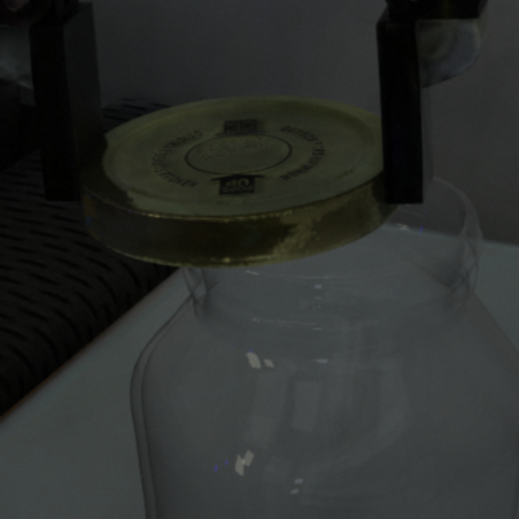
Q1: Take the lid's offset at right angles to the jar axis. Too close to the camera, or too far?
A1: Too close.

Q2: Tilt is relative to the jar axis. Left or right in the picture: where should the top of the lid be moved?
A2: Right

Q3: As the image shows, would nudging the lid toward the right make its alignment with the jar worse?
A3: No

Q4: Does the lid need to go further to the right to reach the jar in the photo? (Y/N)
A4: Y

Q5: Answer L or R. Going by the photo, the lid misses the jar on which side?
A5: L
